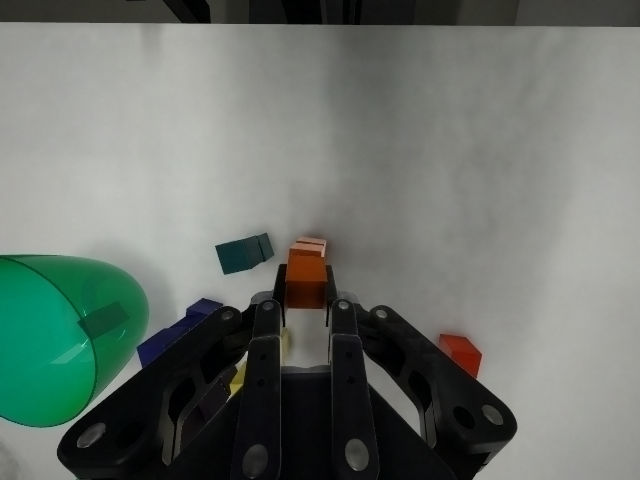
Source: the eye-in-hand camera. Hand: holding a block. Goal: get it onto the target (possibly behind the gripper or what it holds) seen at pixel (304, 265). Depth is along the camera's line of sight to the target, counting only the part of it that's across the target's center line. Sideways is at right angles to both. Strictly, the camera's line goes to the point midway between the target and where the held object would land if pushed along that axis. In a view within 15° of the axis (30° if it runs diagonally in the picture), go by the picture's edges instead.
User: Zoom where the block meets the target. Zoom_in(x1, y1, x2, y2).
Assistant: zoom_in(250, 200, 350, 300)
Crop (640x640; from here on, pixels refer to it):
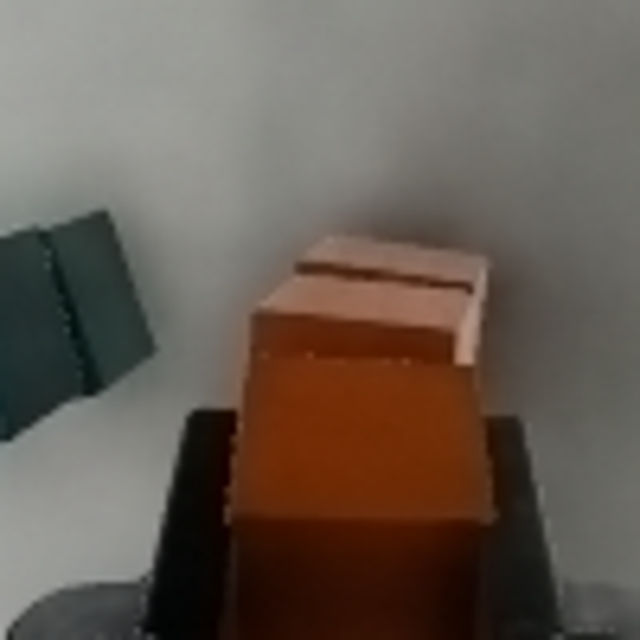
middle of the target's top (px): (346, 421)
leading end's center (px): (357, 445)
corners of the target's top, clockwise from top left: (249, 307), (459, 329), (442, 534), (237, 510)
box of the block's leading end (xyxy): [244, 351, 478, 529]
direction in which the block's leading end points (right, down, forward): [-0.05, -0.53, 0.85]
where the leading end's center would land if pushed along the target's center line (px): (370, 422)

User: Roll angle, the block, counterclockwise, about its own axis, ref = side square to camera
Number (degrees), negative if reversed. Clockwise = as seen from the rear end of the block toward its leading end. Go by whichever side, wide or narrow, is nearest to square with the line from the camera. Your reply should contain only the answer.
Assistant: -3

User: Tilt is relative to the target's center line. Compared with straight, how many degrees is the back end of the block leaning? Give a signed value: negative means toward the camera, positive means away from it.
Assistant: +16°

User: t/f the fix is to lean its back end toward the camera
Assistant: true

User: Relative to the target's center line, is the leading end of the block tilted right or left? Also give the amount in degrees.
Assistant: 19° left

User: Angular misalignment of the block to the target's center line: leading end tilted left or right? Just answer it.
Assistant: left
